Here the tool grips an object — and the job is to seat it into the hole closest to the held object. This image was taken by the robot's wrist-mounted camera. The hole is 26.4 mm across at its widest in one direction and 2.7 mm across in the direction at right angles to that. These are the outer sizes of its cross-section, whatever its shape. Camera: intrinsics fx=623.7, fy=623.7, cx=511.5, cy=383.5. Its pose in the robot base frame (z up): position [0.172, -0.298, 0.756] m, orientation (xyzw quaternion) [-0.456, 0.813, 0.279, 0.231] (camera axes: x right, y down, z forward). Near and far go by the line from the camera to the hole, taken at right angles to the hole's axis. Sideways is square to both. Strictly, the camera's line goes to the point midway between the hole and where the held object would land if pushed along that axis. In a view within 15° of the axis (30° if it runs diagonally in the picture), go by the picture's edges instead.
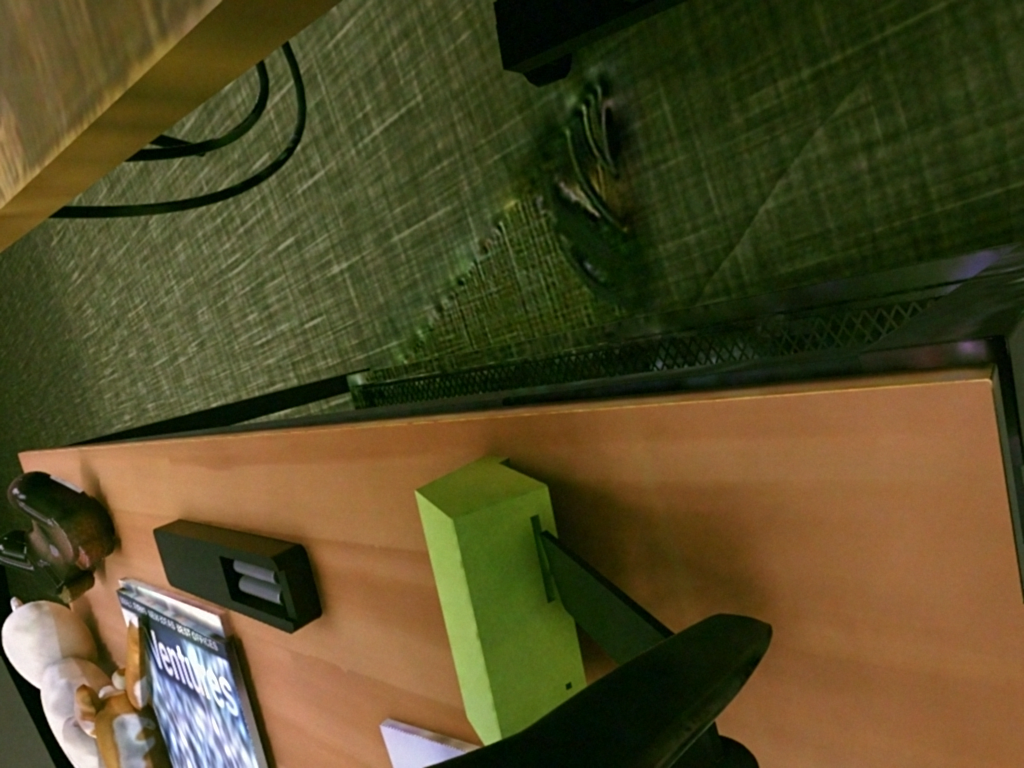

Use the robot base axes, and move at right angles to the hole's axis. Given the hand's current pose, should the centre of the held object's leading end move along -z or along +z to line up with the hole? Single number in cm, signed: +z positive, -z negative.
0.2

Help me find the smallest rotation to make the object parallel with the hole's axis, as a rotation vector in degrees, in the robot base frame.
[4, 0, 2]

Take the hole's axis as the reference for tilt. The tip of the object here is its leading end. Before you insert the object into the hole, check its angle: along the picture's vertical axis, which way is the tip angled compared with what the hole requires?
Up

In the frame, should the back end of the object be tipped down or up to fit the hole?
up

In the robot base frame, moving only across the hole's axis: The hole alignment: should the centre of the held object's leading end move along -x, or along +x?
+x

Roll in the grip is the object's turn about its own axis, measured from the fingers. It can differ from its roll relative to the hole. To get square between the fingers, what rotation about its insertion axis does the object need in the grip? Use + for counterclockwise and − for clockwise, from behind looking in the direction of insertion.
5.9°

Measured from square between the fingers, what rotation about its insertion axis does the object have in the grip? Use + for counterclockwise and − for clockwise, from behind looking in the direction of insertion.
-5.9°

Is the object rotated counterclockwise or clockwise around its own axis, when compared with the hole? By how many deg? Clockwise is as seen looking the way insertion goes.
Counterclockwise, 7.8°

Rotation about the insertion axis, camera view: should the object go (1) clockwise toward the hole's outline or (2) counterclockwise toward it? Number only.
1

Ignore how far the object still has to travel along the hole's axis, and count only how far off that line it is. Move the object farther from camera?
No

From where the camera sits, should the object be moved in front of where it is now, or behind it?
in front

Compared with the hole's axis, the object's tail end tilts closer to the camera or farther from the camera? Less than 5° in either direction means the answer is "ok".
ok

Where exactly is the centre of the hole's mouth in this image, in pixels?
(543, 559)

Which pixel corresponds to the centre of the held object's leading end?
(553, 568)

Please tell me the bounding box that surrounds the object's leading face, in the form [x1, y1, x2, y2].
[537, 528, 569, 608]

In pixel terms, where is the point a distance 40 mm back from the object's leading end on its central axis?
(629, 638)

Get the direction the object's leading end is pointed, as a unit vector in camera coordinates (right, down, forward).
[-0.36, -0.11, 0.93]

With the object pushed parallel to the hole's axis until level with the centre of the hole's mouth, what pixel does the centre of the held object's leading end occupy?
(550, 566)
